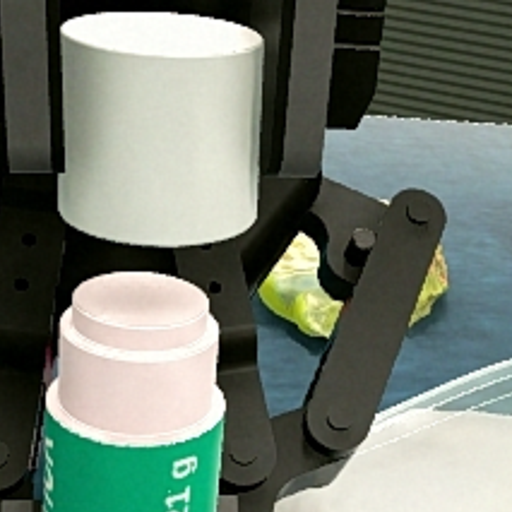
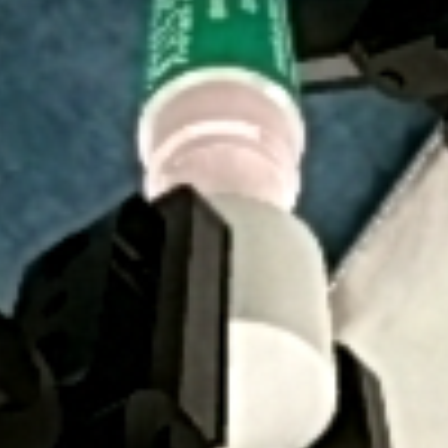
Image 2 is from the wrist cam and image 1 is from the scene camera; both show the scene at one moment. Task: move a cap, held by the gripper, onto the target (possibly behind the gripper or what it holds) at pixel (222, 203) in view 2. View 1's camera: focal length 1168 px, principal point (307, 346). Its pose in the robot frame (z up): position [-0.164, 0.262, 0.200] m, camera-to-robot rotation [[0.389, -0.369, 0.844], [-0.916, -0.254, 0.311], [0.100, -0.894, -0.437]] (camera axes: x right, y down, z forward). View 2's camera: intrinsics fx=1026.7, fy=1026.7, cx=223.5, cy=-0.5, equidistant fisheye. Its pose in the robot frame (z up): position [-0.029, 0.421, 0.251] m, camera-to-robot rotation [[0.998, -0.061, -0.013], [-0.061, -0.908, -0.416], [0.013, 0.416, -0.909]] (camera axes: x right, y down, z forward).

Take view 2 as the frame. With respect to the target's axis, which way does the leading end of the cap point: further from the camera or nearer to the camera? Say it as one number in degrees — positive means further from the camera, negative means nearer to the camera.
1
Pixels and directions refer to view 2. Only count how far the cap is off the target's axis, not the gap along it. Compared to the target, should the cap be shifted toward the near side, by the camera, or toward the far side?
Toward the near side, 2.1 mm.
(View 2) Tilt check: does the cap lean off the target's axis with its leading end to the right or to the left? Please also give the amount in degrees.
1 degree right
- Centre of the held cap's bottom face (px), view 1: (158, 211)
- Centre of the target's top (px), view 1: (141, 297)
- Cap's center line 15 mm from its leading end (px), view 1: (161, 101)
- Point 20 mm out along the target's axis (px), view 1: (147, 159)
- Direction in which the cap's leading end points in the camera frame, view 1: [-0.08, 0.90, 0.44]
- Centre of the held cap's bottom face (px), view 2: (224, 273)
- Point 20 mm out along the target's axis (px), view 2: (224, 295)
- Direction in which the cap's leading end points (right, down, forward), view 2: [0.00, -0.40, 0.92]
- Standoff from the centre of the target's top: 13.2 mm
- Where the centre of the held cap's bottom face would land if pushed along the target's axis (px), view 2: (223, 214)
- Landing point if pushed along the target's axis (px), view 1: (154, 300)
